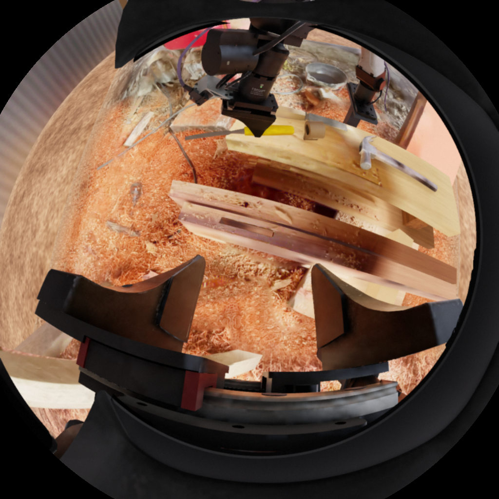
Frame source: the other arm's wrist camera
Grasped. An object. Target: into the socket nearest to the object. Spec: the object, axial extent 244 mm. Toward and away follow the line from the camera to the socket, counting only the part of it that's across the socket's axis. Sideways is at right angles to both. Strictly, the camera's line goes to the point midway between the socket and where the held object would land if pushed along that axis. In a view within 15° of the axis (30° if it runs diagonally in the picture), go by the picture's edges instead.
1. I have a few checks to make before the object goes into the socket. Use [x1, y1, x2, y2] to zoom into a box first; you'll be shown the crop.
[250, 80, 350, 180]
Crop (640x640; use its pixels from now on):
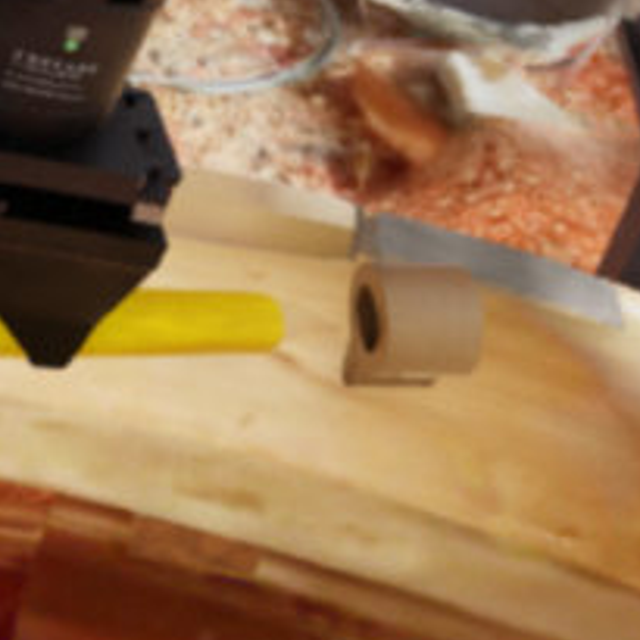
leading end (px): (280, 323)
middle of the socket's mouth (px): (367, 318)
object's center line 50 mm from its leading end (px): (143, 322)
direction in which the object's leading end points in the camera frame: [0.99, -0.11, 0.06]
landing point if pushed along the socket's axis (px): (366, 323)

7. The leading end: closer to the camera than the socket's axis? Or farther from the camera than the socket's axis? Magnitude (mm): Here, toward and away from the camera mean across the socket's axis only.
Can't tell exactly from this view: somewhere between 2.0 mm closer and 13.0 mm farther. A closer look or another angle would help.

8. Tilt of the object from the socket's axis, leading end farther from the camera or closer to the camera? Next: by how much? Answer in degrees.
farther, 3°

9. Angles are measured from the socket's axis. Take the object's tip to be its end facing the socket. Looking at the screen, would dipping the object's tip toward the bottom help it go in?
No

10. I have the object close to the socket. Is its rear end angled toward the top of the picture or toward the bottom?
Top
